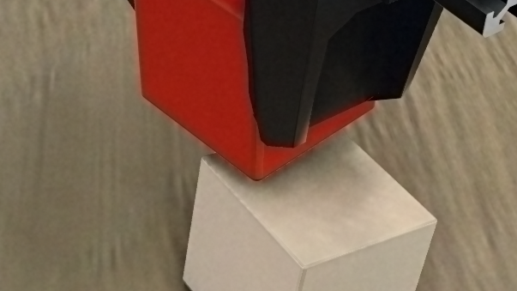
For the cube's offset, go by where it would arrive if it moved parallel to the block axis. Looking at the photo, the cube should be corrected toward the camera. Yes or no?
Yes

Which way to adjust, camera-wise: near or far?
Near.

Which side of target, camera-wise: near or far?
Far.

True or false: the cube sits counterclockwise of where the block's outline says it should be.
True.

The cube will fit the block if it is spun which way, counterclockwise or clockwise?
clockwise

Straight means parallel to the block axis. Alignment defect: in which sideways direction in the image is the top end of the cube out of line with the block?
Left

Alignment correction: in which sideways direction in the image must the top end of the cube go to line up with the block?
Right

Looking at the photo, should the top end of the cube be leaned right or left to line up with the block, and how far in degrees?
Right, 7°

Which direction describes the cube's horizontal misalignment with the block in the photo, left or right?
Left

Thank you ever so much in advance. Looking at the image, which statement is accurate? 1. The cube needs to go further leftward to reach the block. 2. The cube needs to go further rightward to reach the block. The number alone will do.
2

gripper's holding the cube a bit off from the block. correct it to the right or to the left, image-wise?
to the right

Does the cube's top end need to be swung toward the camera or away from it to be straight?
The top end needs to be swung away from the camera.

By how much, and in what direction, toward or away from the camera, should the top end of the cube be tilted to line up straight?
8° away from the camera

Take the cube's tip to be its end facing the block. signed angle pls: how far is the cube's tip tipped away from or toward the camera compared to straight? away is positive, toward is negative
+8°
